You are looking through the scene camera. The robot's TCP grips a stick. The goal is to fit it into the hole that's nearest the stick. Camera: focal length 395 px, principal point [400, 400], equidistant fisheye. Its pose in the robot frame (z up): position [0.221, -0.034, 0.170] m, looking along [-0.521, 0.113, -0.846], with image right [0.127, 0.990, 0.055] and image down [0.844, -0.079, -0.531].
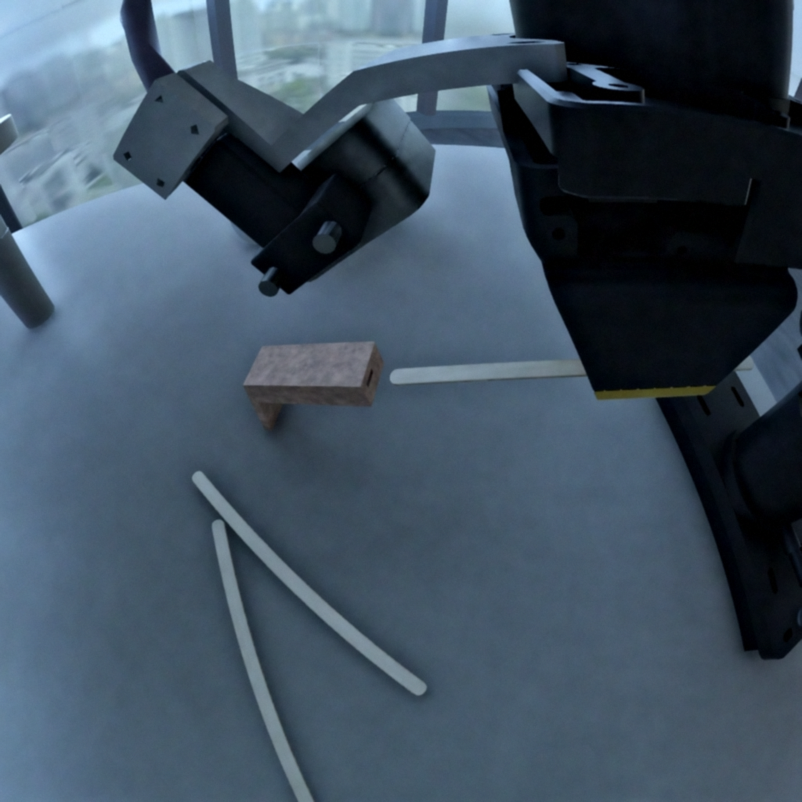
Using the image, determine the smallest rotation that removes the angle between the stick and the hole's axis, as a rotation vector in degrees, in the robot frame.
[1, 1, -5]

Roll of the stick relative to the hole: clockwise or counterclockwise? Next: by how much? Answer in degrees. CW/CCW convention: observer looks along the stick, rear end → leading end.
9° counterclockwise

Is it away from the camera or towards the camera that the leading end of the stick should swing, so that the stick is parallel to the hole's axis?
Away

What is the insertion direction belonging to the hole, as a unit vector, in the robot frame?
[-0.31, -0.90, -0.30]

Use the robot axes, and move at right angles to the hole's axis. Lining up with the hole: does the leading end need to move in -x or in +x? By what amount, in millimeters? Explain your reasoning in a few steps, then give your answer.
Move down in the image ≈ 0.2 mm, along [0.81, -0.08, -0.58]
Move away from the camera ≈ 0.4 mm, along [-0.50, 0.43, -0.76]
x: 0.2 × 0.81 + 0.4 × -0.5 = 0.0 mm
Final answer: 0.0 mm

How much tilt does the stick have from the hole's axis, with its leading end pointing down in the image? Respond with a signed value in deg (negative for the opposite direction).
4

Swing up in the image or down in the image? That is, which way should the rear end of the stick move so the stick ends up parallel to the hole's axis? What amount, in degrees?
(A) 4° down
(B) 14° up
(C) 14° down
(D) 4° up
A

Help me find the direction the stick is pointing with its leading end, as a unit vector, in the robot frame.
[-0.22, -0.93, -0.29]
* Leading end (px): [390, 377]
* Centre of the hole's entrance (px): [369, 377]
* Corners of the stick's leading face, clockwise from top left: [390, 370], [391, 371], [390, 385], [389, 383]
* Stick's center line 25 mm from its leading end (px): [459, 373]
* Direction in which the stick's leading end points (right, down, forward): [-0.97, 0.04, 0.26]
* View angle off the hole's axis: 67°
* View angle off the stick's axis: 74°
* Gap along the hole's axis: 8.1 mm
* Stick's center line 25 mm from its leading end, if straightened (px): [458, 378]
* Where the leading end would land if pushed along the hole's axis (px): [369, 377]
